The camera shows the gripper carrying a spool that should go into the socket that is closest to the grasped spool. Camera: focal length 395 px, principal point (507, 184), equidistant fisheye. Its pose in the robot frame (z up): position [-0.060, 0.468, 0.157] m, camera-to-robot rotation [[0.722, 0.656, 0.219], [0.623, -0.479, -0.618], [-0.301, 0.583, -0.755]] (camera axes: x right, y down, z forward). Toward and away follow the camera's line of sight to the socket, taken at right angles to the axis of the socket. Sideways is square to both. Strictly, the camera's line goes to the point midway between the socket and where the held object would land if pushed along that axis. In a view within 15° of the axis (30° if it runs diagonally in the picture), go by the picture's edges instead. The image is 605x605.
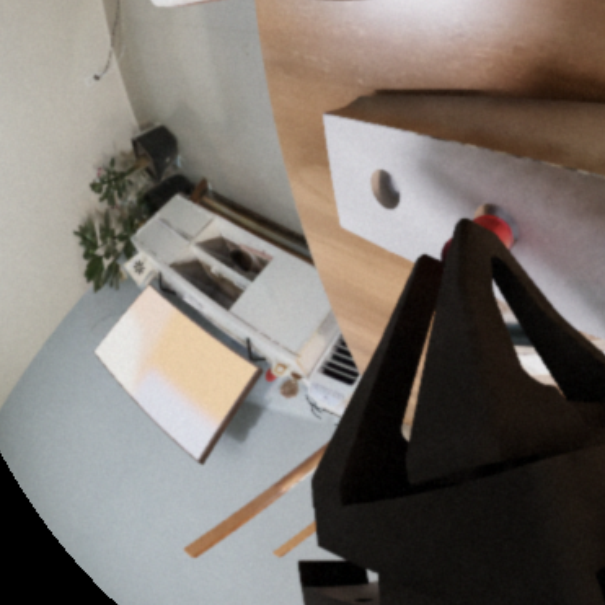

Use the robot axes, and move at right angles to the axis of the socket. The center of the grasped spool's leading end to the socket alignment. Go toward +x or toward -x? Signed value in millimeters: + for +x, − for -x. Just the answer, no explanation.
-1.5
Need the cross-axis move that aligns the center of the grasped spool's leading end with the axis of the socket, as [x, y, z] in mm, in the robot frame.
[-1.5, 0.2, -0.5]
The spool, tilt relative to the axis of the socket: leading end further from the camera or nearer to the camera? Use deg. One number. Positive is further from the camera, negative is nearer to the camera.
18
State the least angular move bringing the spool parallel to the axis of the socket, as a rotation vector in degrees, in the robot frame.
[18, -1, 6]
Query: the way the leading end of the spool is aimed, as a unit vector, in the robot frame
[0.27, -0.32, -0.91]
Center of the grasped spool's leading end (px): (489, 237)
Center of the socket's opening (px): (495, 227)
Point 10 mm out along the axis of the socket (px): (480, 240)
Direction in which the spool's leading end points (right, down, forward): [0.27, -0.20, 0.94]
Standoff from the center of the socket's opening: 5.1 mm
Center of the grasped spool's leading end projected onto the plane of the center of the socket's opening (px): (497, 231)
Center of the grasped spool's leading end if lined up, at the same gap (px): (487, 233)
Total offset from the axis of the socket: 1.6 mm
